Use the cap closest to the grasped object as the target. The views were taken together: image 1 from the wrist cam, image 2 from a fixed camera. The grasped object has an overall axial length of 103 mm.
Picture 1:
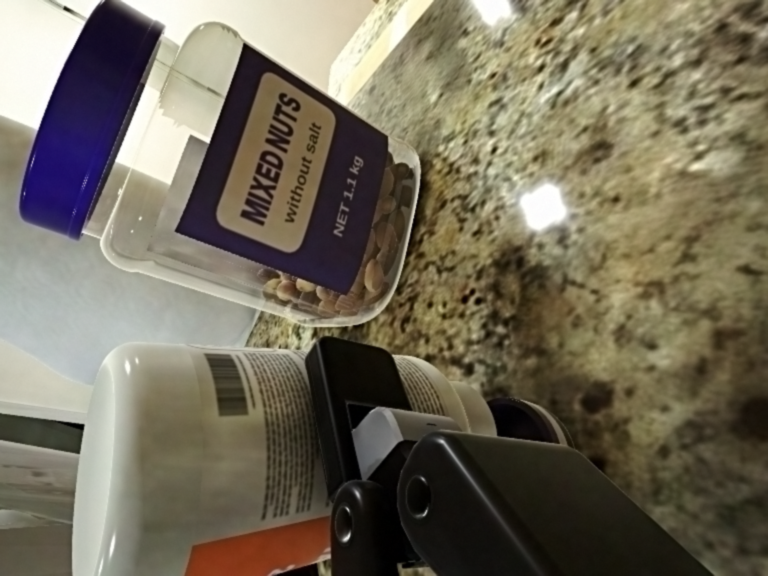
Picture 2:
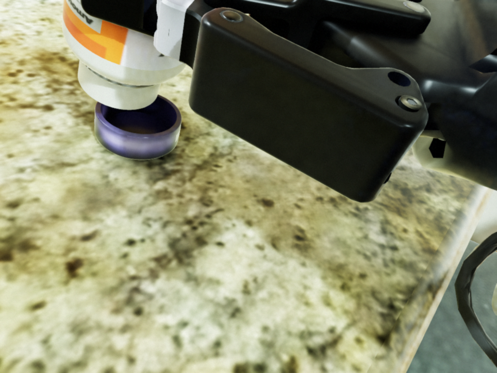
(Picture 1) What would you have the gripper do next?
Swing the grasped object's tail end 11° up in the image and 2° away from the camera, pivoting on its leading end. Shift the grasped object 5 mm down in the image and 9 mm toward the camera. Then push it straight in.
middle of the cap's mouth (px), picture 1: x=500, y=456
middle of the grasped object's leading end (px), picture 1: x=454, y=433
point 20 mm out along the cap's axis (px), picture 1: x=459, y=449
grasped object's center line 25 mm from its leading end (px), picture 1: x=398, y=439
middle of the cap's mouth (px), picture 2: x=139, y=111
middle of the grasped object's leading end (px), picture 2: x=119, y=81
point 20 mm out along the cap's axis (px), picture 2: x=143, y=73
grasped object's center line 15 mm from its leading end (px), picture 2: x=125, y=54
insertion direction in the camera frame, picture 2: [-0.25, 0.72, 0.64]
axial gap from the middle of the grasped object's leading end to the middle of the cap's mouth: 14 mm
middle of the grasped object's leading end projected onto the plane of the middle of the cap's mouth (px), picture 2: x=117, y=108
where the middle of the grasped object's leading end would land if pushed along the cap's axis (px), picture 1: x=481, y=438
